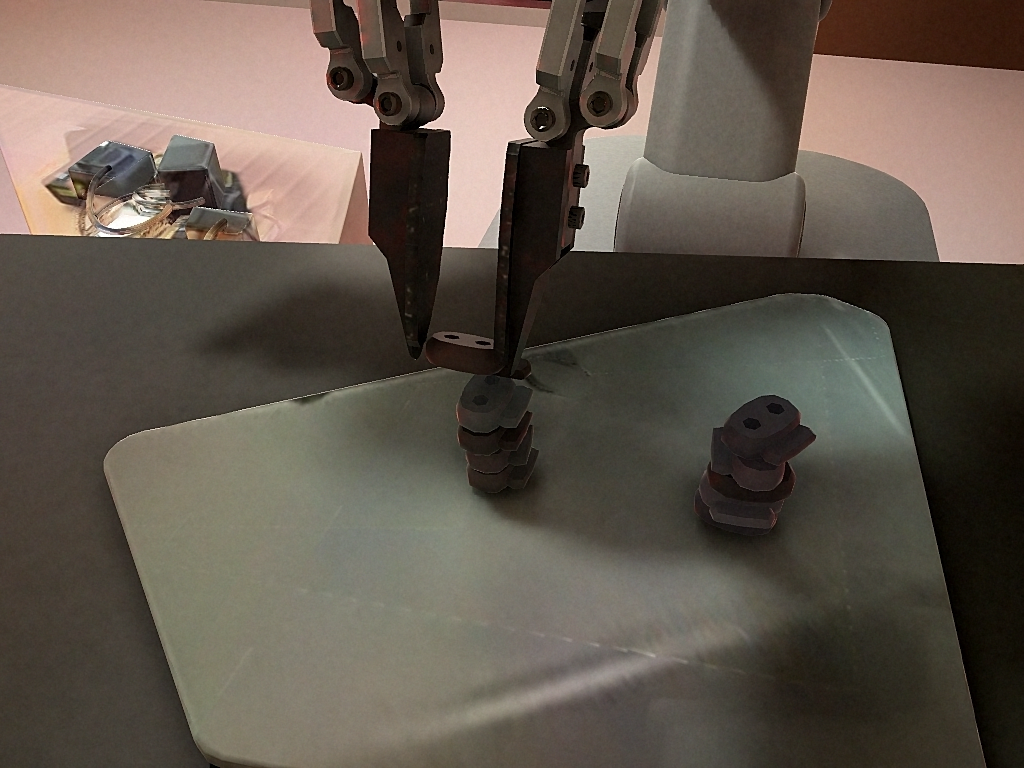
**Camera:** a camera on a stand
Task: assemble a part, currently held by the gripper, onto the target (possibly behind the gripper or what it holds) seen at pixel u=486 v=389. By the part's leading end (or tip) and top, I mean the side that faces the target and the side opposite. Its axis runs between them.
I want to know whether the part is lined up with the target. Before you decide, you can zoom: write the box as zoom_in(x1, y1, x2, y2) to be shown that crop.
zoom_in(410, 330, 550, 470)
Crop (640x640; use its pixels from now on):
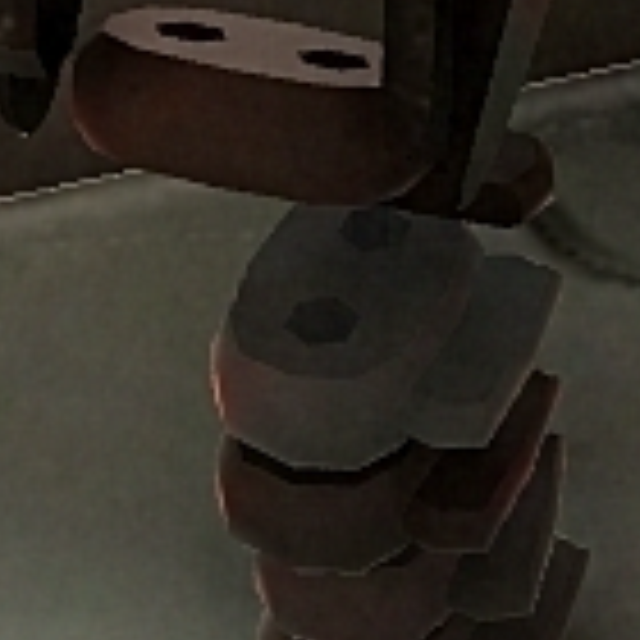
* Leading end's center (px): (250, 162)
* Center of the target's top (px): (349, 274)
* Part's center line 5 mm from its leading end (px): (258, 81)
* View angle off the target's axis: 50°
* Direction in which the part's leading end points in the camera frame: [-0.11, 0.95, 0.31]
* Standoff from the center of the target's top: 6.0 mm
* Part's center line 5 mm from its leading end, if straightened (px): (246, 95)
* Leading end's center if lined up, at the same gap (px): (345, 196)
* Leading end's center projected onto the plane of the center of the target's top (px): (255, 239)
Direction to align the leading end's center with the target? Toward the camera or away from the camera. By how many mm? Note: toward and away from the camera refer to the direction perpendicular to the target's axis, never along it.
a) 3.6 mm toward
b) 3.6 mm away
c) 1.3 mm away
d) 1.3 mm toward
a
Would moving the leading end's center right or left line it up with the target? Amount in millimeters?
Right, 5.5 mm
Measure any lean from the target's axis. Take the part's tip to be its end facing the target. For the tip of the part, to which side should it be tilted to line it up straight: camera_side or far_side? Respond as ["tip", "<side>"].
["tip", "far_side"]
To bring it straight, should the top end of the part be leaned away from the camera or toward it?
Lean it 22 degrees toward the camera.
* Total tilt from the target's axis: 23°
